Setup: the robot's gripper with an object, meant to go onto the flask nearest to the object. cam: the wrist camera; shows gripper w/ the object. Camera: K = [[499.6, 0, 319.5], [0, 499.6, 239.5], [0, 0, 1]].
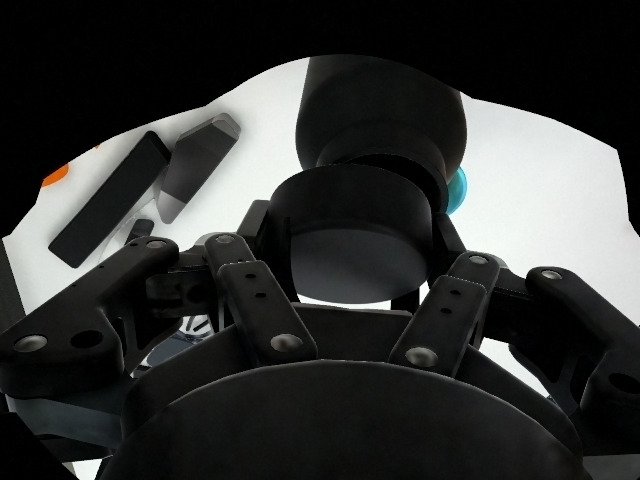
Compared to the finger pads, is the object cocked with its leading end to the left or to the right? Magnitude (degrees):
0 deg

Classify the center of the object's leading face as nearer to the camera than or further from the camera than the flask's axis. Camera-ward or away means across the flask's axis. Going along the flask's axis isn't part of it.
nearer

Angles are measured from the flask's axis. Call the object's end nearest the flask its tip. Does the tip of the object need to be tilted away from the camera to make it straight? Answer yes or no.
yes

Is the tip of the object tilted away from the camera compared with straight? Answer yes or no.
no

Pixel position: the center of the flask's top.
(379, 203)

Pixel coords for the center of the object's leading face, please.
(348, 214)

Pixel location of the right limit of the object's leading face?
(430, 217)

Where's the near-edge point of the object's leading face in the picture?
(348, 162)

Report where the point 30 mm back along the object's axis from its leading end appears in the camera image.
(345, 287)

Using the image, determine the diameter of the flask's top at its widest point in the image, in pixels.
137 px

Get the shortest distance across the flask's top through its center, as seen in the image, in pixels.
103 px

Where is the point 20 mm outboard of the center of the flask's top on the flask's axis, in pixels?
(379, 240)

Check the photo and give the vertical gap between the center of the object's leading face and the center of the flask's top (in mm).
7.9 mm

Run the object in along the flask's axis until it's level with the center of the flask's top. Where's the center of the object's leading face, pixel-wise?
(349, 200)

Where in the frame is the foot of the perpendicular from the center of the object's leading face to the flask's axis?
(379, 217)

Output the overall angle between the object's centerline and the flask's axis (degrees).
13 deg
